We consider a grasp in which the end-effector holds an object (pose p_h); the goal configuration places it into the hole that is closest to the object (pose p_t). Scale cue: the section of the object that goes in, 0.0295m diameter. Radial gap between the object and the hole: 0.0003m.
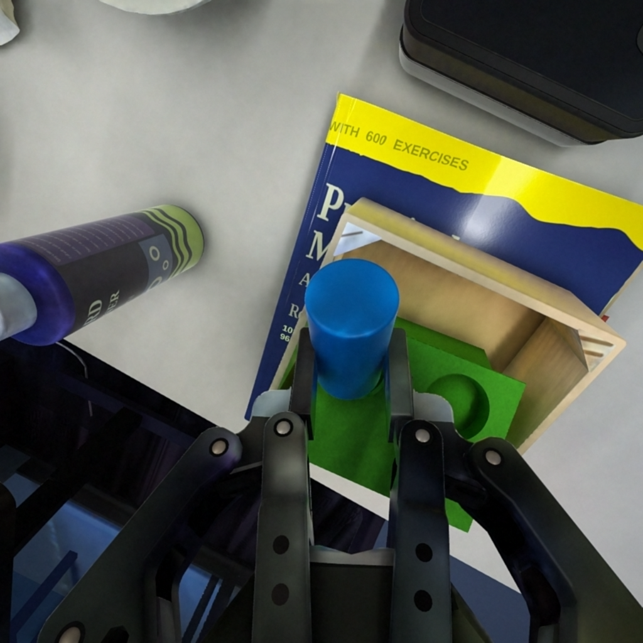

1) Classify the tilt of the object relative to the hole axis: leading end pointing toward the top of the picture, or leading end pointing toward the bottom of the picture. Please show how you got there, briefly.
Leading end at x=348, y=368
50 mm back along its center line: x=350, y=309
If it were straight, that would be at x=347, y=379
The difference has a component of 69.4 px toward the top of the picture
At about 3.13 px/mm, that's 69.4 / 3.13 = 22.2 mm
Its rear end leans asin(22.2 / 50) = 26° that way, so its leading end points toward the bottom of the picture
Answer: Down
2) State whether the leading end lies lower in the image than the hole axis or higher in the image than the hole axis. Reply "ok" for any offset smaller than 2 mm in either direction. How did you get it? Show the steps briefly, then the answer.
Leading end at x=348, y=368, hole at x=356, y=366
Gap along the axis ≈ 6.8 mm
Pushed straight in, it lands at x=348, y=367
Its miss has a component of 1.0 px toward the bottom of the picture
Scale that way ≈ 2.17 px/mm
Offset = 1.0 / 2.17 = 0.5 mm
Answer: ok
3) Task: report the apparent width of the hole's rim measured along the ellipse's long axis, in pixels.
66
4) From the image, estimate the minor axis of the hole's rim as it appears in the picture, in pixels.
64
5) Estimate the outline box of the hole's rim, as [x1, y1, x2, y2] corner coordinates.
[324, 333, 389, 399]
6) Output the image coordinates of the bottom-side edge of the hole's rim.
x=357, y=399
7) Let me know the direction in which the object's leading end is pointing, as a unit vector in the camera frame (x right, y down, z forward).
[0.05, 0.49, 0.87]
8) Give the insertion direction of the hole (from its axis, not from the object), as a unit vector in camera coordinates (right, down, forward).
[0.08, 0.06, 1.00]
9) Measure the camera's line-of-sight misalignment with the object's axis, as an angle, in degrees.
22
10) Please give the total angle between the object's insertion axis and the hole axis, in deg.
26
